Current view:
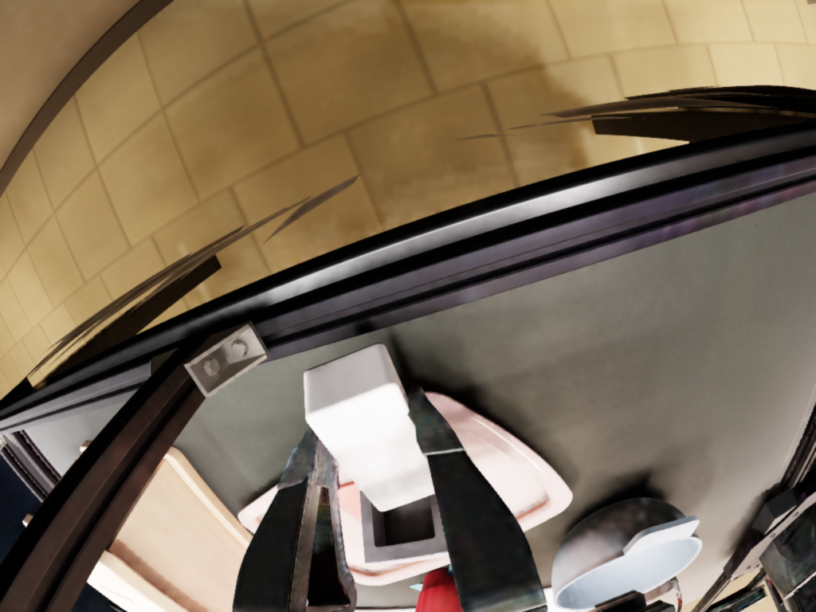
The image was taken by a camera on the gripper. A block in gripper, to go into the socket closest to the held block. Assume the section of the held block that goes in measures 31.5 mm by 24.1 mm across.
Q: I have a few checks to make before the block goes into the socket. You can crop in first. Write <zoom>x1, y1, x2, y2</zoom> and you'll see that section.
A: <zoom>200, 272, 540, 612</zoom>
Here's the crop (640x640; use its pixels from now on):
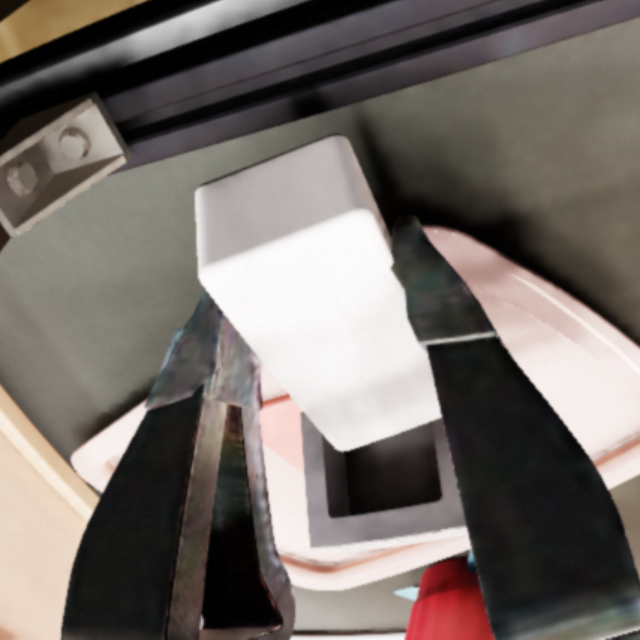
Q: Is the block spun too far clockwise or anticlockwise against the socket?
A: anticlockwise
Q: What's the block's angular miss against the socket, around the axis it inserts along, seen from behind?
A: 14 degrees counterclockwise
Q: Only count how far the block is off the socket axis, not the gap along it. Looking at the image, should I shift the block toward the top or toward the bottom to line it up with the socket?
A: Shift it toward the bottom of the image.
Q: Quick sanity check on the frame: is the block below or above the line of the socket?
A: Above
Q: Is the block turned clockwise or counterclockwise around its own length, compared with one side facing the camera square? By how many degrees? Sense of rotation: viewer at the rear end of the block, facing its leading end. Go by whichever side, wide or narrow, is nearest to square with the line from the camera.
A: clockwise, 12 degrees
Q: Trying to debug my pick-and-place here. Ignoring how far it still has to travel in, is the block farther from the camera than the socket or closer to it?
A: Closer
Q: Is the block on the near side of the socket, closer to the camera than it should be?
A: Yes
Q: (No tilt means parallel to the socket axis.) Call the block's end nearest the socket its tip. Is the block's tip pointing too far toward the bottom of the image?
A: Yes
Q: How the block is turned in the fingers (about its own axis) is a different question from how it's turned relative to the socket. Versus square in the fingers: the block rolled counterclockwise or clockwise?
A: counterclockwise
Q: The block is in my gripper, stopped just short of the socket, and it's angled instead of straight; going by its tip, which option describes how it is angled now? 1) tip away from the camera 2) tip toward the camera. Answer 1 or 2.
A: 1
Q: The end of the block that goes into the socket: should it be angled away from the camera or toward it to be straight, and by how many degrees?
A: Toward the camera, 6°
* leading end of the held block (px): [388, 394]
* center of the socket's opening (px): [378, 464]
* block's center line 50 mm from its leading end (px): [316, 275]
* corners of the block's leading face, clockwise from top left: [321, 376], [433, 335], [462, 411], [340, 455]
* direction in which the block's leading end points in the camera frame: [0.28, 0.79, 0.54]
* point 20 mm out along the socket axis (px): [334, 454]
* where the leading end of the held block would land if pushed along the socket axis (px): [402, 399]
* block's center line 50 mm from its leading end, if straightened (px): [261, 339]
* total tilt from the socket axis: 19 degrees
